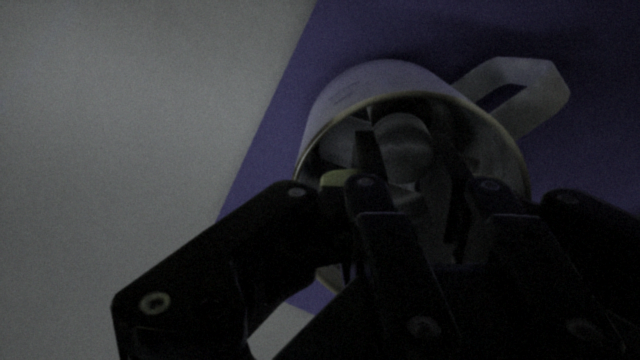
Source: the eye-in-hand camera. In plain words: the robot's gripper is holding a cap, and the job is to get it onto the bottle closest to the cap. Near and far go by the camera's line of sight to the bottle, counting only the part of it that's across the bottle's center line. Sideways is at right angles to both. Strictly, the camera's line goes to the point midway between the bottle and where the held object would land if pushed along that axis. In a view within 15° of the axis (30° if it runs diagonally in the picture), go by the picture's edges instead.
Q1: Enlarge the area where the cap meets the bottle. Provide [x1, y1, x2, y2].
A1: [320, 60, 450, 190]
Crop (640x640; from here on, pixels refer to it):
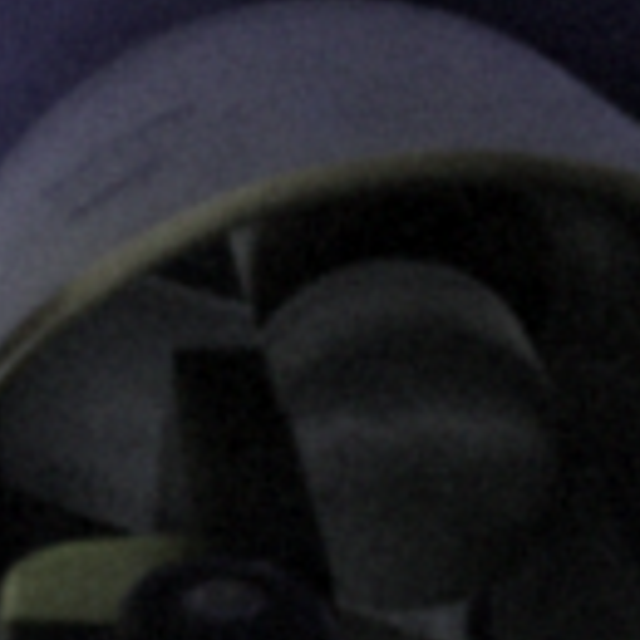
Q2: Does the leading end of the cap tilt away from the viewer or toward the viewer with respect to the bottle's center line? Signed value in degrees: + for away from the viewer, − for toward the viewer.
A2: -9
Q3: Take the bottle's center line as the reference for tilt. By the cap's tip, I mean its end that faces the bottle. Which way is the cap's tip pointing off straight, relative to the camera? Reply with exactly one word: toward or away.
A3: toward
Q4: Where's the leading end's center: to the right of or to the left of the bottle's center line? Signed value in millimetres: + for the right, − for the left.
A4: -5
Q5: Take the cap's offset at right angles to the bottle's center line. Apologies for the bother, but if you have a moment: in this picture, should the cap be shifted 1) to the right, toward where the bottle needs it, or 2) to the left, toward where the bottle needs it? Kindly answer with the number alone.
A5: 1
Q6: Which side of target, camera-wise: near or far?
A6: Far.
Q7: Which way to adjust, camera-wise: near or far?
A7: Near.
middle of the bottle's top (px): (418, 307)
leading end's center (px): (385, 398)
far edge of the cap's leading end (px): (444, 516)
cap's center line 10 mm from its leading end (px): (407, 457)
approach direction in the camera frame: [0.04, -0.34, 0.94]
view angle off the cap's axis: 25°
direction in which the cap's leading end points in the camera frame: [-0.01, -0.47, 0.88]
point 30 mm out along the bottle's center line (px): (479, 416)
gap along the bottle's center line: 8 mm
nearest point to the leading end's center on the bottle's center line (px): (433, 334)
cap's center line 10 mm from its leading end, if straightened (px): (401, 437)
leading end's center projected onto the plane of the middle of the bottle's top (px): (372, 369)
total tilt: 9°
